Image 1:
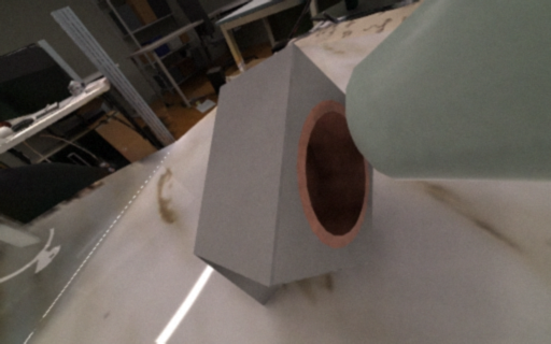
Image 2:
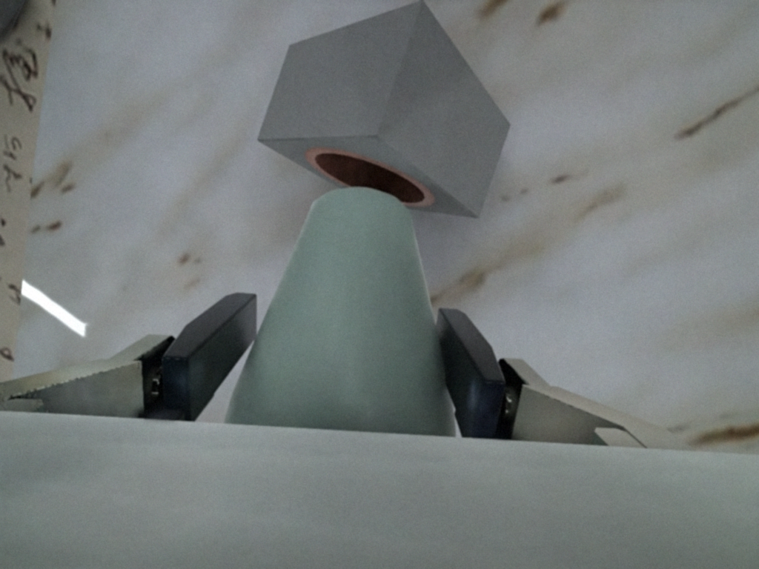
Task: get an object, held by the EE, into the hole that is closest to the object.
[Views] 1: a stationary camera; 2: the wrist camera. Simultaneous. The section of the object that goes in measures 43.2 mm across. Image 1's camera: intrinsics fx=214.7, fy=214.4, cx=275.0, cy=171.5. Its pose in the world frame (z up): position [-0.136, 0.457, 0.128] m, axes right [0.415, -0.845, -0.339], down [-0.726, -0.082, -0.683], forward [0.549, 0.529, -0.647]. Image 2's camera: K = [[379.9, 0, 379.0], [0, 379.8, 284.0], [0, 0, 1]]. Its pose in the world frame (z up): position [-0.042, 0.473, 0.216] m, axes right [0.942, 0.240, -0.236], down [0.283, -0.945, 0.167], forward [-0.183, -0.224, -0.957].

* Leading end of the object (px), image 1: (352, 133)
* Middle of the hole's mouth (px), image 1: (341, 172)
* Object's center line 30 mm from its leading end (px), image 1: (479, 83)
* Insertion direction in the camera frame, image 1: [-0.72, 0.06, 0.69]
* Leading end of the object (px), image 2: (363, 192)
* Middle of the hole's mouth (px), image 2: (370, 180)
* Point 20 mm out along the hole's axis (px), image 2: (353, 229)
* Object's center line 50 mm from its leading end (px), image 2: (350, 337)
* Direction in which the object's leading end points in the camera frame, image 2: [0.09, -0.99, 0.12]
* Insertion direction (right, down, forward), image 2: [0.32, -0.95, 0.01]
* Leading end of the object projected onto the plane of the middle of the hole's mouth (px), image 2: (371, 170)
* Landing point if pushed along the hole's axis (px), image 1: (329, 137)

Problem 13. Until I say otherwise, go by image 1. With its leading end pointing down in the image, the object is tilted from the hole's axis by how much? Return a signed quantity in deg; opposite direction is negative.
12

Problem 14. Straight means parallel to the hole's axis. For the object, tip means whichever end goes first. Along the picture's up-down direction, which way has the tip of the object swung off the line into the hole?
Downward

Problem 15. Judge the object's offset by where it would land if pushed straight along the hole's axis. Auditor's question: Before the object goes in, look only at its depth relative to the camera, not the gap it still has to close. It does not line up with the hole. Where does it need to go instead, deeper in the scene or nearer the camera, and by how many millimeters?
Deeper in the scene, 6.2 mm

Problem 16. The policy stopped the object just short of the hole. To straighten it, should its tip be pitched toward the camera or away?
Its tip should be pitched away from the camera.

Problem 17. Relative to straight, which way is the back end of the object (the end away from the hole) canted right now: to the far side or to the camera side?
Far side

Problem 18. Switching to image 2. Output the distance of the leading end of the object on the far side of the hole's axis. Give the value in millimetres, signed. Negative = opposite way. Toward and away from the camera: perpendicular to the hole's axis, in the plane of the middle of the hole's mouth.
-14.0

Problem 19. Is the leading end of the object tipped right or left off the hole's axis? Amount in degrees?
Left, 13°

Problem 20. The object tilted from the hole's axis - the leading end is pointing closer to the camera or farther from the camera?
Farther

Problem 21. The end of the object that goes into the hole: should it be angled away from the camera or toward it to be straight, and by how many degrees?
Toward the camera, 8°
